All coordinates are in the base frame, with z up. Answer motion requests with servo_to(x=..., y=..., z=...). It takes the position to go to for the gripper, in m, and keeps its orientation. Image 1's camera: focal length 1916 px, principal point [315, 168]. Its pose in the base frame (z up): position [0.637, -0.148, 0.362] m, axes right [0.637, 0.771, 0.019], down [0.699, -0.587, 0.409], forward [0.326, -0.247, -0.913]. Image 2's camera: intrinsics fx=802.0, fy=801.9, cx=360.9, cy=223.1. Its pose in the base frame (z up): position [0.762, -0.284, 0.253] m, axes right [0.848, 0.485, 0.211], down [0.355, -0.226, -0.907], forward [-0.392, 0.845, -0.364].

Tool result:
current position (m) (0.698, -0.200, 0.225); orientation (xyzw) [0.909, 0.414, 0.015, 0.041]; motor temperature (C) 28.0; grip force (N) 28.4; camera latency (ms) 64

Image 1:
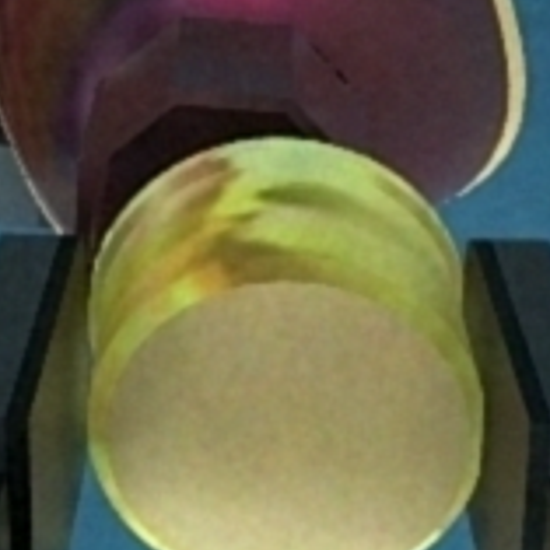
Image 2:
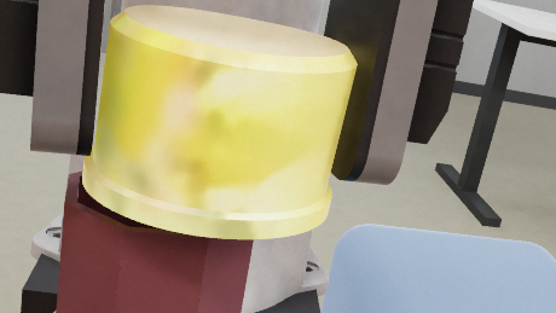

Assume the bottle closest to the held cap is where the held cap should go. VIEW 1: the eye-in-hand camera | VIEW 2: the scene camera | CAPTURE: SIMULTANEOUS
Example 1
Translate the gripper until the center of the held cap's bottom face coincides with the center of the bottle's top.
servo_to(x=0.690, y=-0.200, z=0.222)
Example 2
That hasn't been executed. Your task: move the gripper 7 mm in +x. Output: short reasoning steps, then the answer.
Now at (0.698, -0.200, 0.225)
Move by (0.007, 0.000, 0.000)
x: 0.698 + 0.007 = 0.705
y: -0.200 + 0.000 = -0.200
z: 0.225 + 0.000 = 0.225
Answer: servo_to(x=0.705, y=-0.200, z=0.225)
